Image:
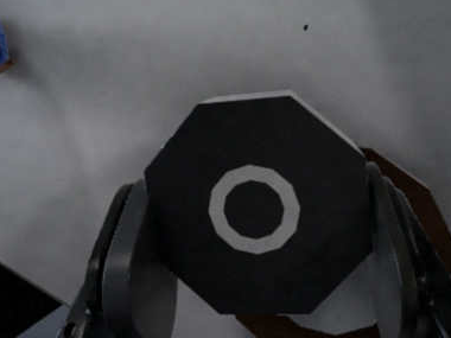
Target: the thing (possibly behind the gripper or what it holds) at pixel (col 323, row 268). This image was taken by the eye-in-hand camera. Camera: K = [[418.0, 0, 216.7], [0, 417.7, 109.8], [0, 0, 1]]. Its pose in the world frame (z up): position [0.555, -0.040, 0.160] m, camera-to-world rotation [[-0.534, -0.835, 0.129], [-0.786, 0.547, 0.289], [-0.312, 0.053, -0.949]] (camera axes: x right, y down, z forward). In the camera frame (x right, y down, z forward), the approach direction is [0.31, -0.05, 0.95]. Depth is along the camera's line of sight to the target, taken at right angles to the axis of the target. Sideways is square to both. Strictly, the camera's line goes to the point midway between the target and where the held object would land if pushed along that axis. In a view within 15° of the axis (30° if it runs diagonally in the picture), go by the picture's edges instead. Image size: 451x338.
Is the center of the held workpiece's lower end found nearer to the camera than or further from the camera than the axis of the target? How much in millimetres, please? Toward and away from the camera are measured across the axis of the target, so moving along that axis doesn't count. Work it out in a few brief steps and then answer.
Leading end at [260, 182], target at [323, 268]
Gap along the axis ≈ 7.8 mm
Pushed straight on, it lands at [265, 177]
Its miss has a component of 55.1 px nearer to the camera
Scale that way ≈ 2.75 px/mm
Offset = 55.1 / 2.75 = 20.0 mm
Answer: Nearer, 20.0 mm
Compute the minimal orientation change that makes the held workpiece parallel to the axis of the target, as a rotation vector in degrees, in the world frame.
[-5, 7, 0]
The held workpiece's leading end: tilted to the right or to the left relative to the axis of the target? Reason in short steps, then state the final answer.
Leading end at [260, 182]
20 mm back along its center line: [255, 200]
If it were straight, that would be at [246, 197]
The difference has a component of 10.5 px to the right
At about 3.48 px/mm, that's 10.5 / 3.48 = 3.0 mm
Its rear end leans asin(3.0 / 20) = 9° that way, so its leading end points to the left
Answer: Left
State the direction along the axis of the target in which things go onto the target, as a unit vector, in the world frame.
[0.00, 0.00, -1.00]
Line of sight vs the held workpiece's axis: 16 degrees
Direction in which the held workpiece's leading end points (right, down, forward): [0.17, -0.10, 0.98]
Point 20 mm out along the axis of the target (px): [319, 296]
